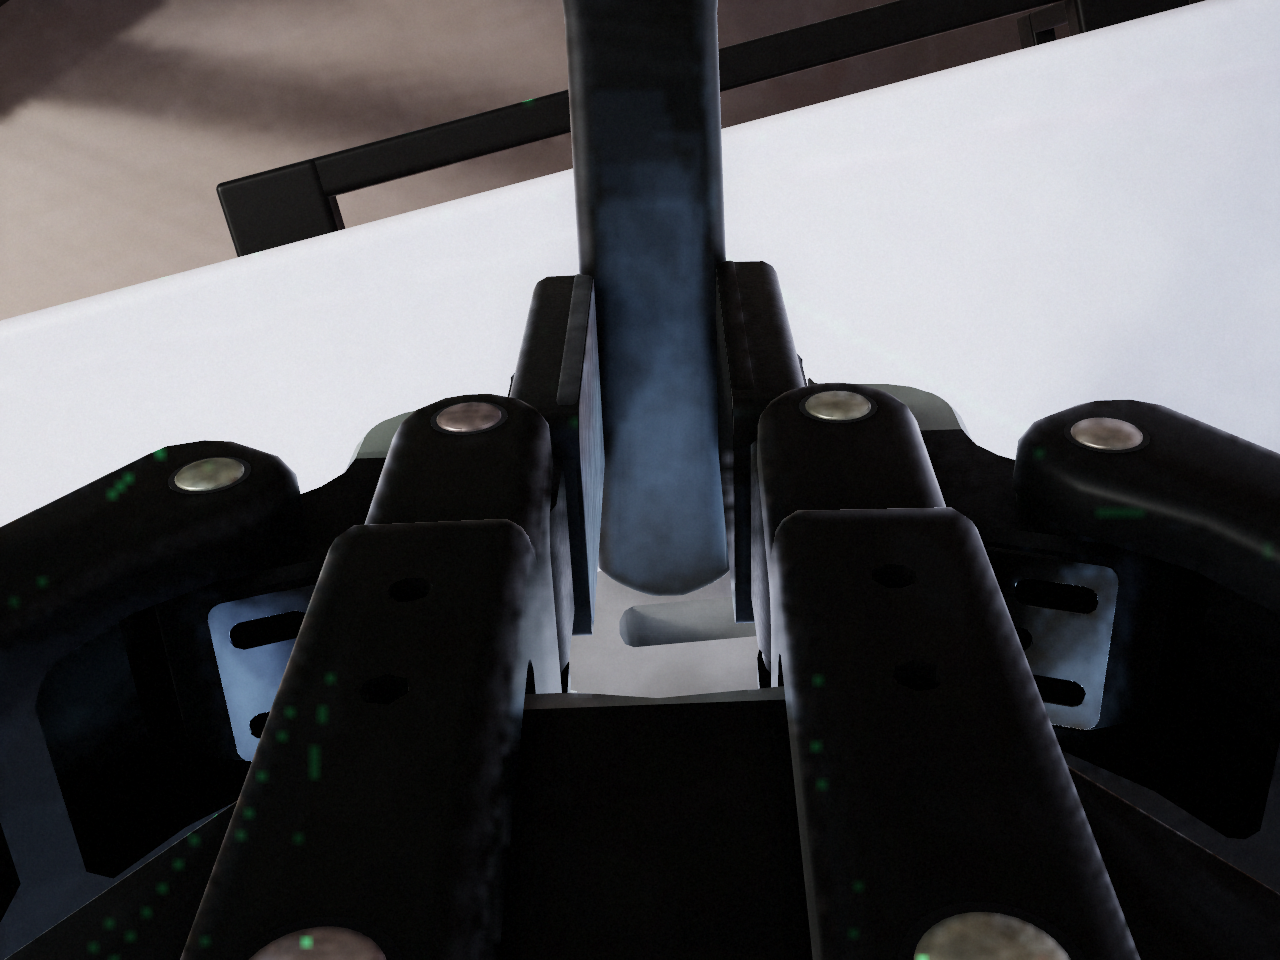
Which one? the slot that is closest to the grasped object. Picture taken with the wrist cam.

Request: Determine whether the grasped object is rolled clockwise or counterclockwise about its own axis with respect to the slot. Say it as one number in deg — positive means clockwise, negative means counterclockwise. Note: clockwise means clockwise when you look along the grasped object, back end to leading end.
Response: +3

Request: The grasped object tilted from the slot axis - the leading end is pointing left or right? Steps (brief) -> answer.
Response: Leading end at [667, 592]
50 mm back along its center line: [650, 175]
If it were straight, that would be at [623, 174]
The difference has a component of 26.4 px right
At about 9.96 px/mm, that's 26.4 / 9.96 = 2.7 mm
Its back end leans asin(2.7 / 50) = 3° that way, so its leading end points left
=> Left

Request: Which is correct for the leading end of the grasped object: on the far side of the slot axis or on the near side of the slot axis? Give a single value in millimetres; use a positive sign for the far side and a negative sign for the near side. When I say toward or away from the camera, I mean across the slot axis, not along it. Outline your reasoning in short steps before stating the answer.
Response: Leading end at [667, 592], slot at [708, 619]
Gap along the axis ≈ 4.0 mm
Pushed straight in, it lands at [670, 620]
Its miss has a component of 2.4 px to the far side
Scale that way ≈ 4.67 px/mm
Offset = 2.4 / 4.67 = 0.5 mm
=> +0.5

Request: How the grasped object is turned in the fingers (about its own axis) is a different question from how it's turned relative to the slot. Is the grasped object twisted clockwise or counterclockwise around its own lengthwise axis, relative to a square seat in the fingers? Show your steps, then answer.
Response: Across its leading end, its midline runs from [625, 593] to [710, 591]
Square in the fingers, that would run from [624, 593] to [710, 591]
So it's rolled about 2° clockwise
=> Clockwise

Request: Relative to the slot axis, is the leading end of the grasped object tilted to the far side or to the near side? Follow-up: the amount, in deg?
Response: Far side, 1°

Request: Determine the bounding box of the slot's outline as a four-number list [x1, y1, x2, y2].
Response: [619, 593, 798, 646]

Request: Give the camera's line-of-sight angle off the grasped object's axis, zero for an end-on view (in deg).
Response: 56°
